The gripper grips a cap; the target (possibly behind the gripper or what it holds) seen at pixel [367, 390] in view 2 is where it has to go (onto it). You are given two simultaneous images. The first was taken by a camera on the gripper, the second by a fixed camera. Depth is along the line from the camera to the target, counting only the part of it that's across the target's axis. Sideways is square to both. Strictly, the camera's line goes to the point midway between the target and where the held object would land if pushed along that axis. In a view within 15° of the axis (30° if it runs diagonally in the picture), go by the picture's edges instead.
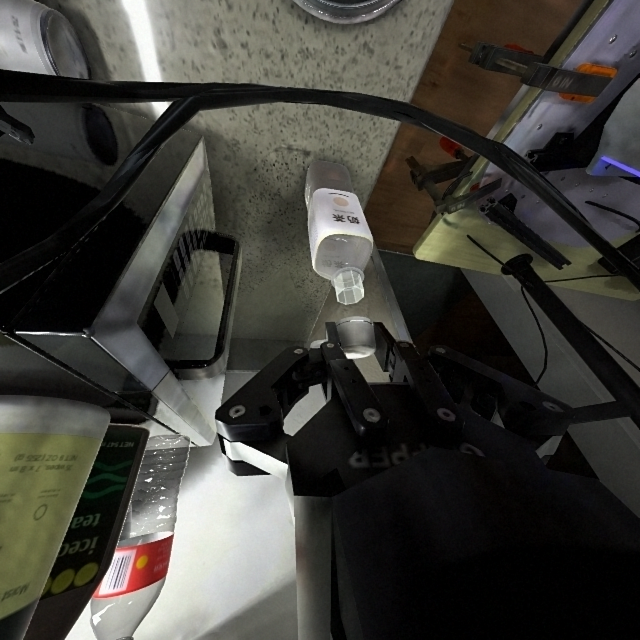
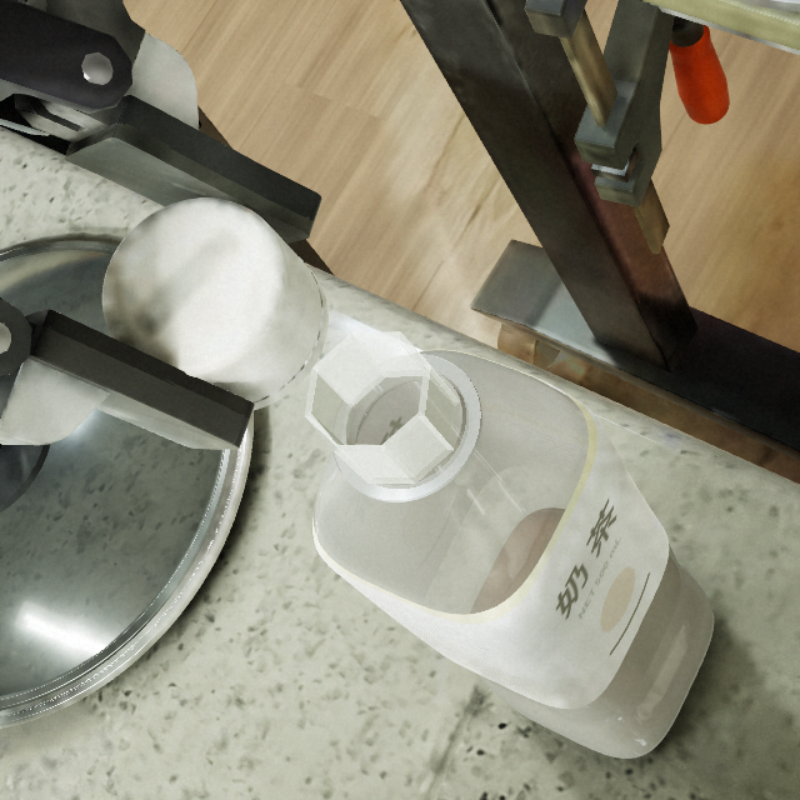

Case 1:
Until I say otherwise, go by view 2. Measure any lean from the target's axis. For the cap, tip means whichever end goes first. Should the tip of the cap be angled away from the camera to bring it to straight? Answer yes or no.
no

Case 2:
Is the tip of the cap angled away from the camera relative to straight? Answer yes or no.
yes

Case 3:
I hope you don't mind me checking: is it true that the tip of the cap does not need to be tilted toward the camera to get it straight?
No

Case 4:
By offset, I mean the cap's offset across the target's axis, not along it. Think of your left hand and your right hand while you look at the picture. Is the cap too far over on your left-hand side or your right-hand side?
It's too far over on the left-hand side.

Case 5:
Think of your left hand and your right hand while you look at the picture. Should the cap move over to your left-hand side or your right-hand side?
It should move over to the right-hand side.
